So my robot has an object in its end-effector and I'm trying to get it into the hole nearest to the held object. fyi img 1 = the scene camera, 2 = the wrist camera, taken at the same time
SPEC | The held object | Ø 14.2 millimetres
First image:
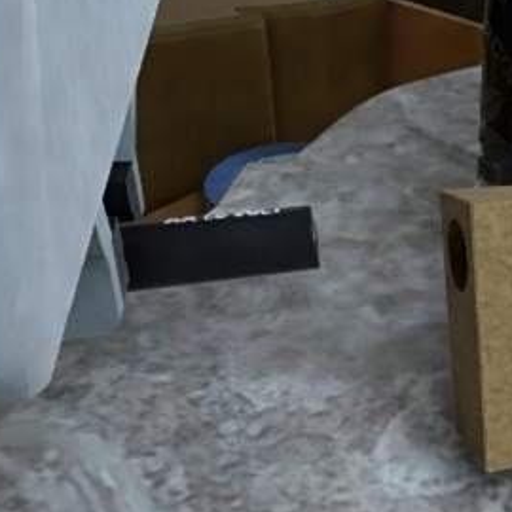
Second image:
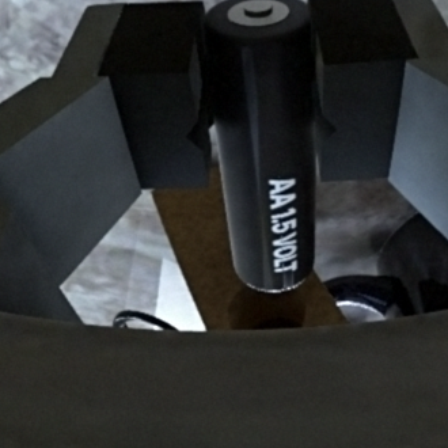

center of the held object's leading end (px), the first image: [317, 237]
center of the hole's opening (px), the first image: [457, 255]
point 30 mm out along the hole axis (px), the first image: [320, 268]
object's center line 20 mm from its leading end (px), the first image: [215, 248]
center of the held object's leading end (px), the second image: [274, 262]
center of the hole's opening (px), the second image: [266, 311]
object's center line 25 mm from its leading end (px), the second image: [267, 160]
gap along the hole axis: 29.6 mm
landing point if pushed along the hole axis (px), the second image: [289, 328]
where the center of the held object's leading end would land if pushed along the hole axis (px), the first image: [452, 226]

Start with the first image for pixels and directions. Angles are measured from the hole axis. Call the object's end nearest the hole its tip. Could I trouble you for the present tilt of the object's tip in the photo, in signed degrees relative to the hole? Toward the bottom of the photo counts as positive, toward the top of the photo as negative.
-2°

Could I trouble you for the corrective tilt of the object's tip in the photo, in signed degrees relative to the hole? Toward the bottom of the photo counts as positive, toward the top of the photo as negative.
+2°

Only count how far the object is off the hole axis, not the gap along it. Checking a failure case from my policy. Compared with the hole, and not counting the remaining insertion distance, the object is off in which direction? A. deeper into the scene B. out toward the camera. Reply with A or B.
A

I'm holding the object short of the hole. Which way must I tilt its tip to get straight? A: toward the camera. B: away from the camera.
B

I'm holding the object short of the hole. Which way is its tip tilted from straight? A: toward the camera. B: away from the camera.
A

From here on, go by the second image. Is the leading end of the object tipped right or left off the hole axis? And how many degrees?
6° left

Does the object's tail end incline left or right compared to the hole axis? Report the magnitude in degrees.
6° right
